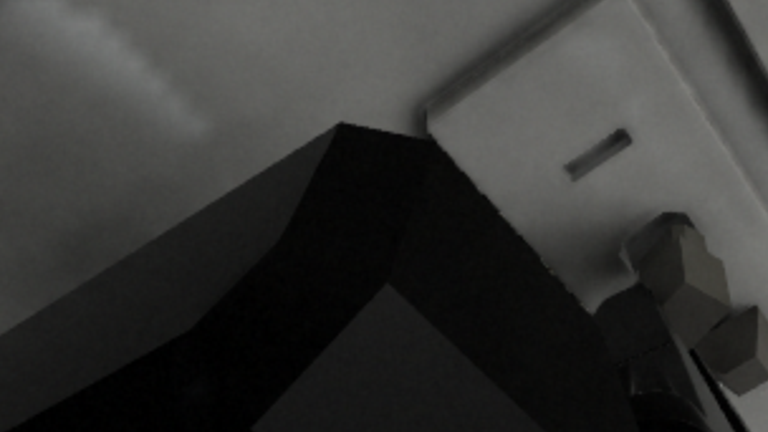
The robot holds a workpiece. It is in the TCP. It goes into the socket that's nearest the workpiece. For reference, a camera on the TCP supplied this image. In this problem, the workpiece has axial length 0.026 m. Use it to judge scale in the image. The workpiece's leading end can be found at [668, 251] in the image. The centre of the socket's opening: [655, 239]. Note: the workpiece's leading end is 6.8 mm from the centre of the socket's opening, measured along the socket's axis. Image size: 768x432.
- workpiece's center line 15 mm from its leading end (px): [673, 293]
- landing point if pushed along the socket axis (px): [662, 236]
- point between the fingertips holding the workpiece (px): [652, 319]
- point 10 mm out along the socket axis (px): [664, 262]
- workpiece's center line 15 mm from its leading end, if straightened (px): [683, 289]
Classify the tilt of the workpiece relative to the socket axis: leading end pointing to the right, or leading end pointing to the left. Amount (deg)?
right, 9 degrees
